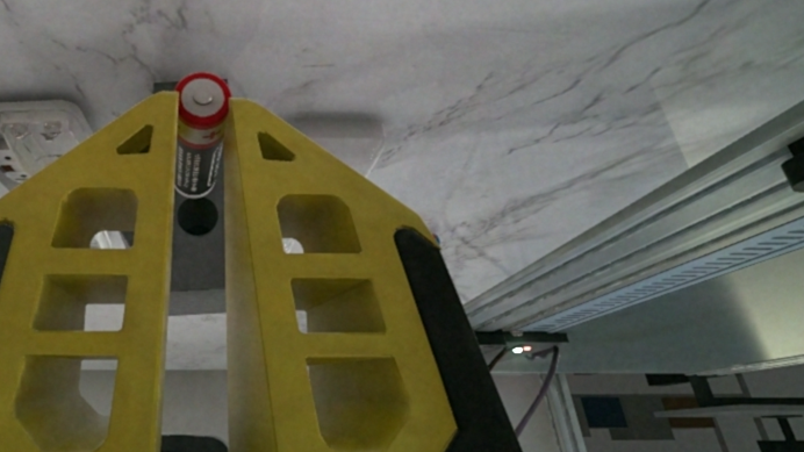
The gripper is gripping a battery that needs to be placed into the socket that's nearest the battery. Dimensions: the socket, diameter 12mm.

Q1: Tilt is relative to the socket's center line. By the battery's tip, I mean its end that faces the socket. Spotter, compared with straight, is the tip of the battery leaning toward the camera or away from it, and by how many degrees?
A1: Away from the camera, 5°
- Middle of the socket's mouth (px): (197, 215)
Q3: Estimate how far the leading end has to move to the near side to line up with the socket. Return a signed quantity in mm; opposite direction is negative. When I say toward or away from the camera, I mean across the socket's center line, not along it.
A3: -2.9
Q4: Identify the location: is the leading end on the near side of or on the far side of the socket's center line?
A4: Near side
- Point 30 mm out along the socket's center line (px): (195, 174)
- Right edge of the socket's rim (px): (218, 214)
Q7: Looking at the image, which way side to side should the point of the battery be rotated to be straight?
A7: Right
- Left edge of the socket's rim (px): (176, 216)
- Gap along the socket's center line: 34.3 mm
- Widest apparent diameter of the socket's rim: 42 px
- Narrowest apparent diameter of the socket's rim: 40 px
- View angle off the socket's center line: 20°
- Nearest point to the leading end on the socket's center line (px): (194, 166)
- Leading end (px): (193, 178)
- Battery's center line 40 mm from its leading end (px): (201, 105)
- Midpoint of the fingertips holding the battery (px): (201, 90)
